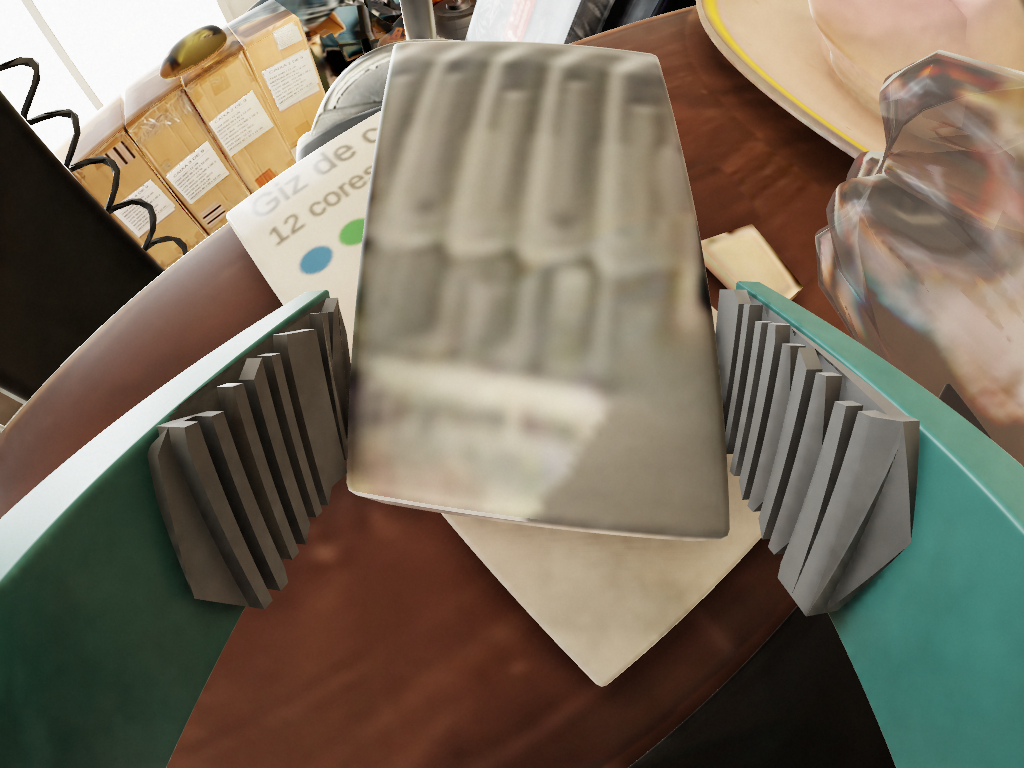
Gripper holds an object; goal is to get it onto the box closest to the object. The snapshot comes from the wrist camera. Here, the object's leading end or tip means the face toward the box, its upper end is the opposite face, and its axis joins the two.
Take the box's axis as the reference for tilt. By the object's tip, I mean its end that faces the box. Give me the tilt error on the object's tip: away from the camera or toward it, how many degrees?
Away from the camera, 11°
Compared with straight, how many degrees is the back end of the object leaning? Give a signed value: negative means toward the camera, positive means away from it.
-11°
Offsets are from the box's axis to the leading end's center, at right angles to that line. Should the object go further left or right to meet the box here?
left
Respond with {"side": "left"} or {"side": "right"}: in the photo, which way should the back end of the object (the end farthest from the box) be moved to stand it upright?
{"side": "right"}
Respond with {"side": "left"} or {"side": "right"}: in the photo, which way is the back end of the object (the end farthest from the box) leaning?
{"side": "left"}
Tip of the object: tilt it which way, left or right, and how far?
2° to the left
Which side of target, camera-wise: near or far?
Near.
